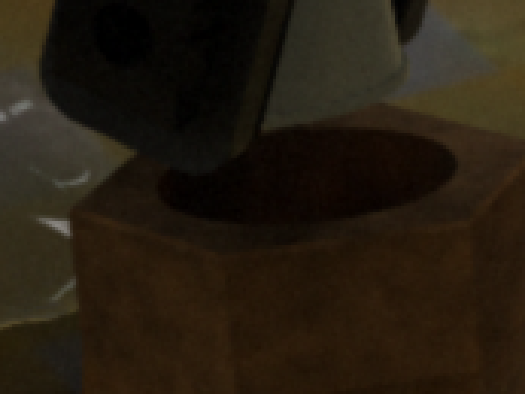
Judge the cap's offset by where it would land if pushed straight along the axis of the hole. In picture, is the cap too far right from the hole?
No

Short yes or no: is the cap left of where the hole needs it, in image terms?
Yes

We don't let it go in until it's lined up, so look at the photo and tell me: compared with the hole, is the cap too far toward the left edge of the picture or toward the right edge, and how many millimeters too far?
Toward the left edge, 4 mm

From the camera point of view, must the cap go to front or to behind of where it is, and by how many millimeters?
To behind, 17 mm

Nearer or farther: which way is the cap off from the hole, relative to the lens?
Nearer
